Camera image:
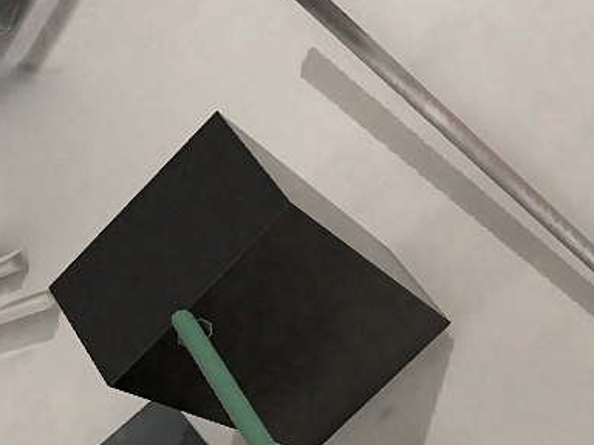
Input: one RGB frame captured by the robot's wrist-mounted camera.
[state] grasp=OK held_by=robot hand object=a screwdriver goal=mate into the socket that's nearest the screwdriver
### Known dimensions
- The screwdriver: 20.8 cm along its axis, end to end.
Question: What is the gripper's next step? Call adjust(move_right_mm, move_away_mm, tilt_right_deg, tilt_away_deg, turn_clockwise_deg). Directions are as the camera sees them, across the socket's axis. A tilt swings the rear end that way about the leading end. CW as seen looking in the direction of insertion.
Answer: adjust(0.6, 9.8, 1, 11, 0)

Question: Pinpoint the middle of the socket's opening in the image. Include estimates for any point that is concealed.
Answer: x=195, y=333

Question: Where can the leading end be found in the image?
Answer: x=182, y=318

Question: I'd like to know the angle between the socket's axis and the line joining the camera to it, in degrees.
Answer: 53.1°

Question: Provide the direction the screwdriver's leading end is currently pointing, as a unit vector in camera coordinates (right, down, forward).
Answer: [-0.52, -0.64, 0.57]

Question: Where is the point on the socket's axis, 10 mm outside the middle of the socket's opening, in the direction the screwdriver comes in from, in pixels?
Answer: x=216, y=363

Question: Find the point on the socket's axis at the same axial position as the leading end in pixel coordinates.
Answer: x=199, y=339

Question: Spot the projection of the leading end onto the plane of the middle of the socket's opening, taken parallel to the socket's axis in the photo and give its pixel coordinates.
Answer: x=177, y=311

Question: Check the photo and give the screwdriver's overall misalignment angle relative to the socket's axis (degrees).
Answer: 10.7°
